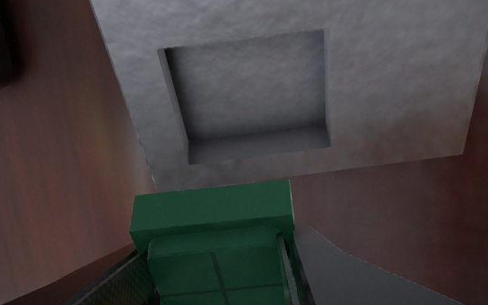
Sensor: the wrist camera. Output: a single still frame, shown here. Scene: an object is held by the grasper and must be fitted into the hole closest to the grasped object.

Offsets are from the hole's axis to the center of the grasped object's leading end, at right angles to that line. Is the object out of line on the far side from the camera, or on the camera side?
On the far side from the camera, 15.5 mm.

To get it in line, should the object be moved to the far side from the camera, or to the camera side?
To the camera side, 15.5 mm.

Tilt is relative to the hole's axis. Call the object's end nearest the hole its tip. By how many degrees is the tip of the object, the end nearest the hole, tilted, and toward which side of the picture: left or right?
3° to the right

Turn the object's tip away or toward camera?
toward

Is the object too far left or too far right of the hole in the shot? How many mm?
Left, 8.6 mm

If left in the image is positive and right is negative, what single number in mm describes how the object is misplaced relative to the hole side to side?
+8.6 mm

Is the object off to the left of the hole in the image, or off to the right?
It's off to the left.
